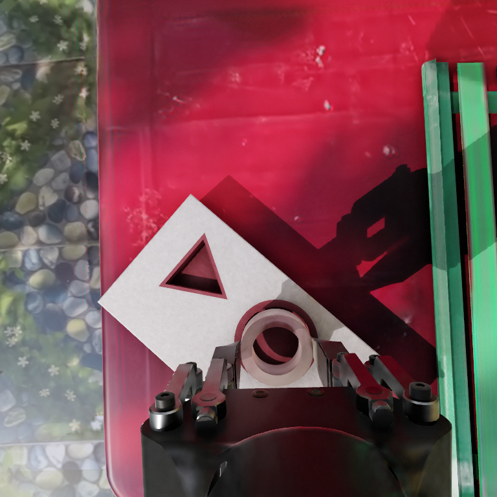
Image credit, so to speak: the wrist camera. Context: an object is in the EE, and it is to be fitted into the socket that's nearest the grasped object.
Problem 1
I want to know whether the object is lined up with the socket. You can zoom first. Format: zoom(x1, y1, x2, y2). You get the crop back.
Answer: zoom(180, 260, 320, 400)
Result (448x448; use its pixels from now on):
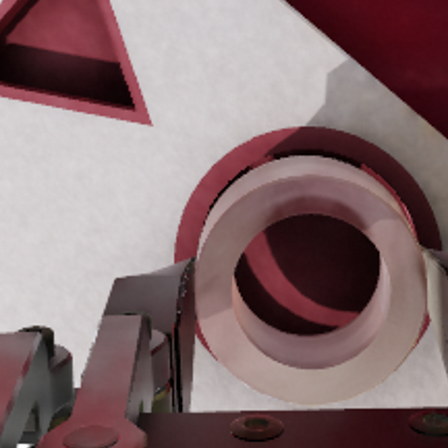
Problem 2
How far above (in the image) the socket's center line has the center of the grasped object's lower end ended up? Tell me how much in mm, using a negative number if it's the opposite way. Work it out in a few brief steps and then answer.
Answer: Leading end at [306, 263], socket at [308, 261]
Gap along the axis ≈ 4.3 mm
Pushed straight in, it lands at [306, 259]
Its miss has a component of 2.2 px toward the top of the picture
Scale that way ≈ 5.18 px/mm
Offset = 2.2 / 5.18 = 0.4 mm
=> 0.4
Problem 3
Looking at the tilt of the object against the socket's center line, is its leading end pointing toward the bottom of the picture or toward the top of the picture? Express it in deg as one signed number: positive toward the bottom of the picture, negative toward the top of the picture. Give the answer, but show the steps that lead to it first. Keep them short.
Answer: Leading end at [306, 263]
10 mm back along its center line: [309, 280]
If it were straight, that would be at [307, 273]
The difference has a component of 6.8 px toward the bottom of the picture
At about 5.52 px/mm, that's 6.8 / 5.52 = 1.2 mm
Its back end leans asin(1.2 / 10) = 7° that way, so its leading end points toward the top of the picture
=> -7
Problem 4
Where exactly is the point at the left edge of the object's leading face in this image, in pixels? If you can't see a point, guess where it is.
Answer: [197, 263]
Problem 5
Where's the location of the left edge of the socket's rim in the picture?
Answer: [196, 260]
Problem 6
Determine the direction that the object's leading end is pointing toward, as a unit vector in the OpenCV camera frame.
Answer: [0.02, -0.06, 1.00]
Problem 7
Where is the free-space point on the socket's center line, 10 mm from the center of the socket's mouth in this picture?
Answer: [309, 271]
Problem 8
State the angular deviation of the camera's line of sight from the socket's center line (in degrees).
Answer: 10°
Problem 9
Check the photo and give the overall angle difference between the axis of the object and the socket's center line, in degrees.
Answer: 7°
